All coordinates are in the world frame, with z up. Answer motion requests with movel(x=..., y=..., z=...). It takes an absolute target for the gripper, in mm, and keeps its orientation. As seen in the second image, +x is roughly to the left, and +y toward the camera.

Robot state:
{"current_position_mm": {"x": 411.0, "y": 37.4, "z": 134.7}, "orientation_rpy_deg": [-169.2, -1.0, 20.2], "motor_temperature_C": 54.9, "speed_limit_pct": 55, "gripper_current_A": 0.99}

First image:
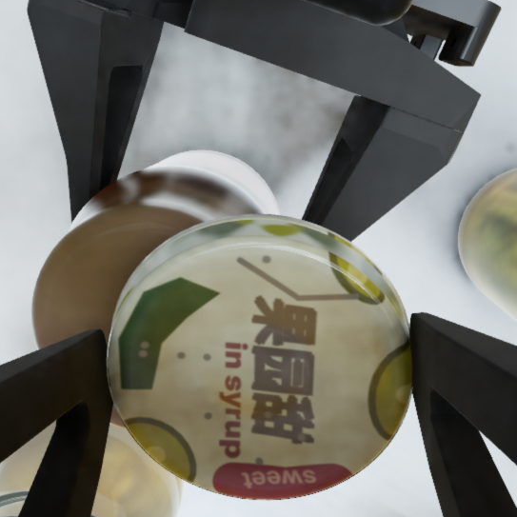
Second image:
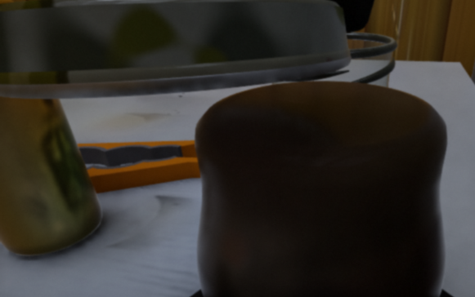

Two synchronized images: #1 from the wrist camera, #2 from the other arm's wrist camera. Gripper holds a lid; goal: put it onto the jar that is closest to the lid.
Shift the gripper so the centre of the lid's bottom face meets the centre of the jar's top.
movel(x=386.8, y=31.8, z=125.7)
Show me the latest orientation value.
[-169.2, -1.0, 20.2]
